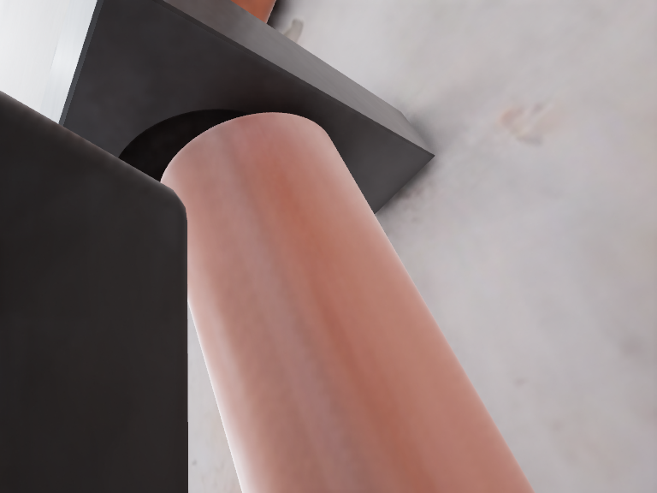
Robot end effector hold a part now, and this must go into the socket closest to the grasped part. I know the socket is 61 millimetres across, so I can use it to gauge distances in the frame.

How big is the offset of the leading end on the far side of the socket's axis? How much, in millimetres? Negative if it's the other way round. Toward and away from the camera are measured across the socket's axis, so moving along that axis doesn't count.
-4.2
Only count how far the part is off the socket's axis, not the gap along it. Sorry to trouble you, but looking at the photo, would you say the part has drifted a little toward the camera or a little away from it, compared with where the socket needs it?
toward
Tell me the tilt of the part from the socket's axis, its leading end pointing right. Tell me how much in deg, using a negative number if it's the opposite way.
-1
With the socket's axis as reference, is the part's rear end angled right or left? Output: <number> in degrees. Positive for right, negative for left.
1
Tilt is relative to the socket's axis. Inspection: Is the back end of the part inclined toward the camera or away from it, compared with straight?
The back end is inclined 5° away from the camera.
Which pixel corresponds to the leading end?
(253, 183)
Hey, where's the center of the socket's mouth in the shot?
(214, 188)
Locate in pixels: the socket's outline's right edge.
(298, 161)
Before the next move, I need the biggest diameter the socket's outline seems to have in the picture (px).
191 px
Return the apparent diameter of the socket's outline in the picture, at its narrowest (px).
132 px
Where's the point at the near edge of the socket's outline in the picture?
(181, 113)
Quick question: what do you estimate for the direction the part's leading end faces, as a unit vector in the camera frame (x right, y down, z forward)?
[-0.40, -0.82, 0.41]
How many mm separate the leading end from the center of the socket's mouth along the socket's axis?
7.2 mm
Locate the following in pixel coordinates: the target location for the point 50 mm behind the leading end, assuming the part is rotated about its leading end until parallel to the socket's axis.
(308, 319)
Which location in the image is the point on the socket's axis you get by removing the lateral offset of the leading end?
(219, 203)
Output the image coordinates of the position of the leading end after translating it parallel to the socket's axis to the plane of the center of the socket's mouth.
(247, 168)
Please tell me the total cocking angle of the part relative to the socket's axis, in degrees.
5 degrees
